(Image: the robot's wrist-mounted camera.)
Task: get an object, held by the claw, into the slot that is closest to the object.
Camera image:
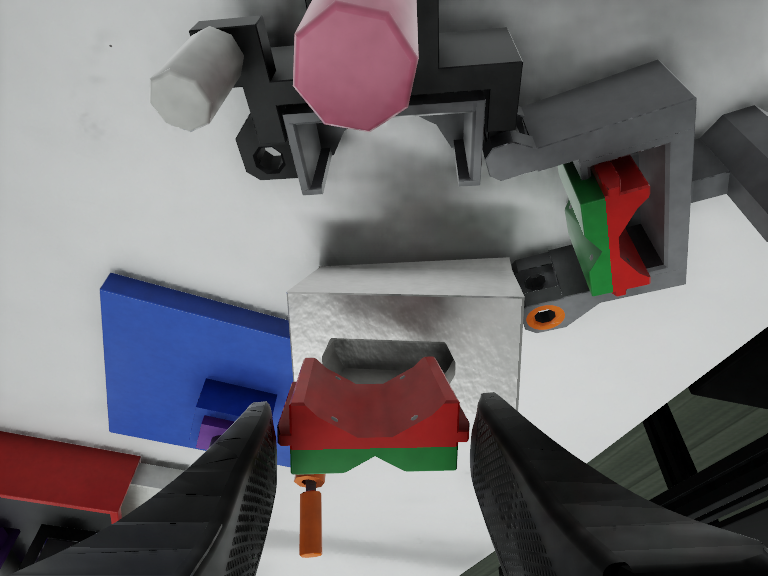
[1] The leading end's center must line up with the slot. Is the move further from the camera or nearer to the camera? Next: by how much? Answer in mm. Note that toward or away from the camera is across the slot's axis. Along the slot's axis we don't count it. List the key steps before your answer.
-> Leading end at (369,384), slot at (387,365)
Gap along the axis ≈ 23.1 mm
Pushed straight in, it lands at (381,356)
Its miss has a component of 6.0 px nearer to the camera
Scale that way ≈ 2.47 px/mm
Offset = 6.0 / 2.47 = 2.4 mm
=> 2.4 mm further
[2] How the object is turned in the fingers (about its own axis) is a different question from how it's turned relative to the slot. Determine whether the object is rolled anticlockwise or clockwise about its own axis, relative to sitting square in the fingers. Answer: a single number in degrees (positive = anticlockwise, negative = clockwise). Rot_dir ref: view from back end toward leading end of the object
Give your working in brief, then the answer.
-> Across its leading end, its midline runs from (294,385) to (443,383)
Square in the fingers, that would run from (294,387) to (443,382)
So it's rolled about 1° clockwise
=> -1
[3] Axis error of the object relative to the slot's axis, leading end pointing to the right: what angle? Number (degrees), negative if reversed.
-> -10
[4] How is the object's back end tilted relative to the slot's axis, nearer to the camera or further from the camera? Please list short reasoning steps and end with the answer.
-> Leading end at (369,384)
30 mm back along its center line: (374,427)
If it were straight, that would be at (348,436)
The difference has a component of 15.8 px nearer to the camera
At about 3.33 px/mm, that's 15.8 / 3.33 = 4.7 mm
Its back end leans asin(4.7 / 30) = 9° that way, so its leading end points further from the camera
=> Nearer
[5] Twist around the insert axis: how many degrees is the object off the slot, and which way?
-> 2°, clockwise
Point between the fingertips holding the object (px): (374,429)
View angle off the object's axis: 21°
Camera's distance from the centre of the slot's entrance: 17.7 cm
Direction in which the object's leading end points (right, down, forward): [-0.07, -0.17, 0.98]
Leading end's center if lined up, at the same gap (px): (376,394)
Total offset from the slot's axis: 4.0 mm
